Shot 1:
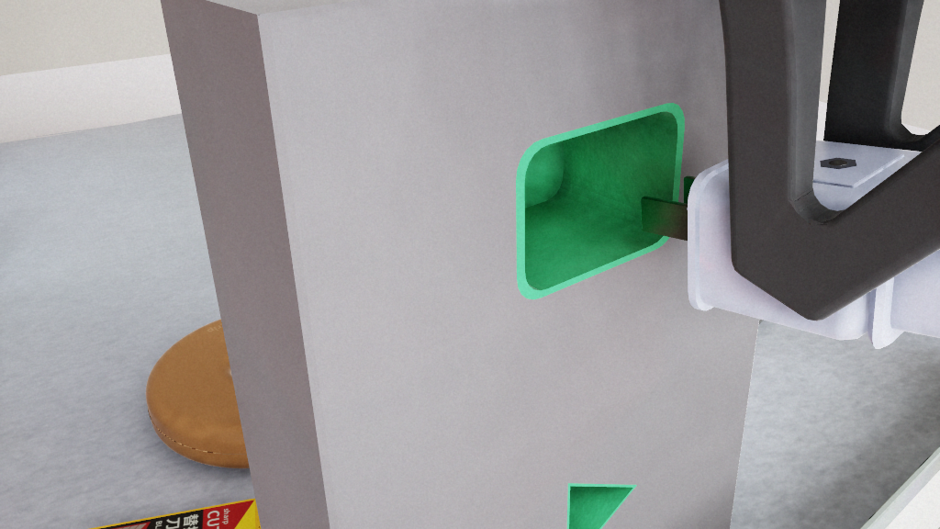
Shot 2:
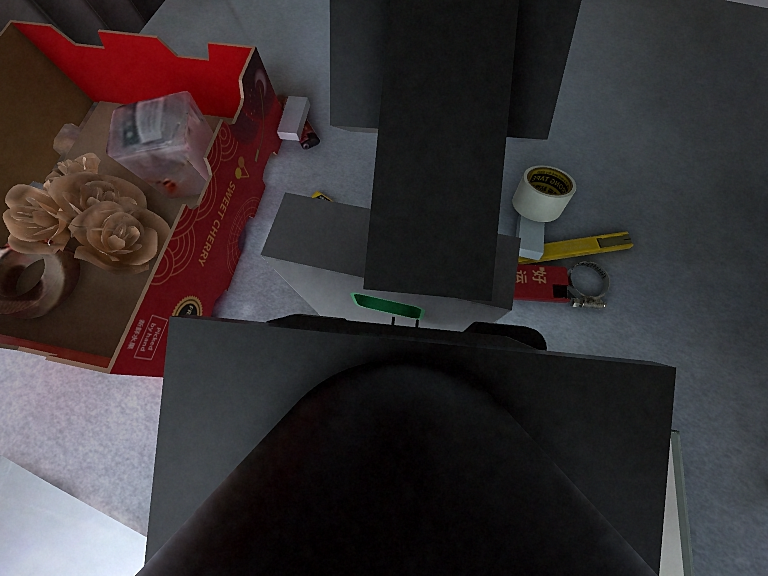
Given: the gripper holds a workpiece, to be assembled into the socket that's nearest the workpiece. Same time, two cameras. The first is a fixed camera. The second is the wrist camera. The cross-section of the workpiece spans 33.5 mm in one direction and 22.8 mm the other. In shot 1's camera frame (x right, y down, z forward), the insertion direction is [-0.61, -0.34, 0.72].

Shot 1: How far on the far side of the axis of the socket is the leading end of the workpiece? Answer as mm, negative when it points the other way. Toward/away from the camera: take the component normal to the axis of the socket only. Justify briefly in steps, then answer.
Shot 1: leading end at [664, 202], socket at [604, 199]
Shot 2: leading end at [405, 319], socket at [387, 306]
Let g be the gap along the axis, d the offset away from shot 1's camera, and s the offset downward in shot 1
s ≈ -3.1 mm
In shot 1 it looks 10.0 mm out along the axis: 0.77 g + 0.64 d + 0.01 s = 10.0
In shot 2 it looks 11.1 mm across the axis (right is positive): 0.92 d - 0.39 s = 11.1
Solving: g = 4.1 mm, d = 10.8 mm
So: 10.8
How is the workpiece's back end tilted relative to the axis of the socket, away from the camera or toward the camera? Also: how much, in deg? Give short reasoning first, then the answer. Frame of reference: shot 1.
If it were straight, the workpiece would be seen about 54° from end-on
It's seen about 58° from end-on
Its back end leans 58 - 54 = 4° away from the camera, so its leading end points toward the camera
So: Away, 4°
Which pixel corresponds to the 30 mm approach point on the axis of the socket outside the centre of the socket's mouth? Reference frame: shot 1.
[752, 256]
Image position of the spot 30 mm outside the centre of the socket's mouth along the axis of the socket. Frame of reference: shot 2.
[374, 361]
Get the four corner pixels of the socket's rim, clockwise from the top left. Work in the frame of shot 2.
[352, 292], [422, 308], [418, 319], [358, 305]
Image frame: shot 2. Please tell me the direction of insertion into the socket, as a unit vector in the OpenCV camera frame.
[0.24, -0.92, 0.30]
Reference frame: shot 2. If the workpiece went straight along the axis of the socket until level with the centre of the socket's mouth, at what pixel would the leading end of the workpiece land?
[407, 312]
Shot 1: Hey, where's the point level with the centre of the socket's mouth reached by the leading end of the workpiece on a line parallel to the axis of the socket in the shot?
[646, 196]
